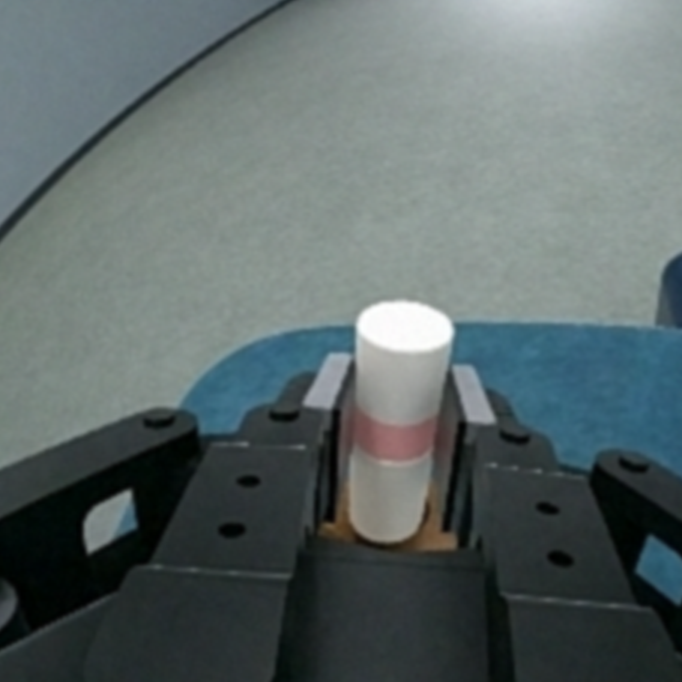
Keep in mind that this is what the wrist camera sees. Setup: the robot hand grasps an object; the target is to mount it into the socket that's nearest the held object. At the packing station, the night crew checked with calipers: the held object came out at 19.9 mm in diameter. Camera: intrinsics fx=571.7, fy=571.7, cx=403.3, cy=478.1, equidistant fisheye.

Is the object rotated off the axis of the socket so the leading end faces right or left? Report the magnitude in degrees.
Left, 6 degrees
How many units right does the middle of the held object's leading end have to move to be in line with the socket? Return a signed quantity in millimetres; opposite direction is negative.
1.1
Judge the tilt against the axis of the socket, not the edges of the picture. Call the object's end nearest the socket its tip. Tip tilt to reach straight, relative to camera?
10° toward the camera.
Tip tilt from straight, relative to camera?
10° away from the camera.
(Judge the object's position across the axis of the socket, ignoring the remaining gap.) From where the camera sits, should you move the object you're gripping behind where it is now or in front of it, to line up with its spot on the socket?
Behind
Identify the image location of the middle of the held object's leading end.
[385, 515]
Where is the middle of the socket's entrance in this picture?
[389, 510]
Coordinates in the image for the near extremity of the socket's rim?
[390, 538]
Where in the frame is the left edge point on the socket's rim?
[348, 512]
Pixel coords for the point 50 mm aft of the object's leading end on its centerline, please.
[401, 363]
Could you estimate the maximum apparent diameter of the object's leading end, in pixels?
73 px
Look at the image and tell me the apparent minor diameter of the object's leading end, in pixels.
56 px
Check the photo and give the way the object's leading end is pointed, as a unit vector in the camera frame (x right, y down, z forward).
[-0.09, 0.68, 0.72]
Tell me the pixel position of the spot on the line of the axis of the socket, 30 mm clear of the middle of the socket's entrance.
[385, 420]
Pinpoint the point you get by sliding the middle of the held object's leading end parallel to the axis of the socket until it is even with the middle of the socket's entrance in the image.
[386, 528]
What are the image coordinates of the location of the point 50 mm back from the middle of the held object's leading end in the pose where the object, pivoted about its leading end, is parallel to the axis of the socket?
[377, 343]
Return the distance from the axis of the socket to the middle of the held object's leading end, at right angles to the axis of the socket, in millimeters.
7.7 mm
